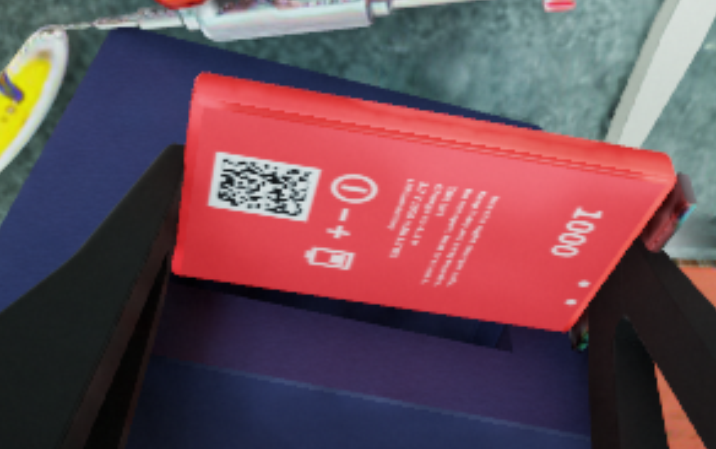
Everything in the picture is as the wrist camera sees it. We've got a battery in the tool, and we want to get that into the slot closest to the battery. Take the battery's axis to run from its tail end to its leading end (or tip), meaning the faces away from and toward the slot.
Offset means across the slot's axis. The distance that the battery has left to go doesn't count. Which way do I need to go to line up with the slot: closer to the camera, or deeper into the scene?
Closer to the camera.
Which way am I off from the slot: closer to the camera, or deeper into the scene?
Deeper into the scene.
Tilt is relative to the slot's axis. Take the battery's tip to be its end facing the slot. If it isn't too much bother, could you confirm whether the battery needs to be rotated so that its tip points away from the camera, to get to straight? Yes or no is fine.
No
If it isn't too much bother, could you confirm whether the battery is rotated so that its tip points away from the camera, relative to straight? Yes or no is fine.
Yes
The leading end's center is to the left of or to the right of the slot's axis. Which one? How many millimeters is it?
12.7 mm right
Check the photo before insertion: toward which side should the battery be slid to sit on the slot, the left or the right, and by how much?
The left, 12.7 mm
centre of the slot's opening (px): (306, 287)
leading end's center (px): (384, 297)
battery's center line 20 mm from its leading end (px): (413, 226)
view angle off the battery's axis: 34 deg
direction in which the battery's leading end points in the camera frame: [-0.24, 0.69, 0.69]
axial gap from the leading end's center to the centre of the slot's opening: 1.1 mm
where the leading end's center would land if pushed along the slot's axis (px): (382, 301)
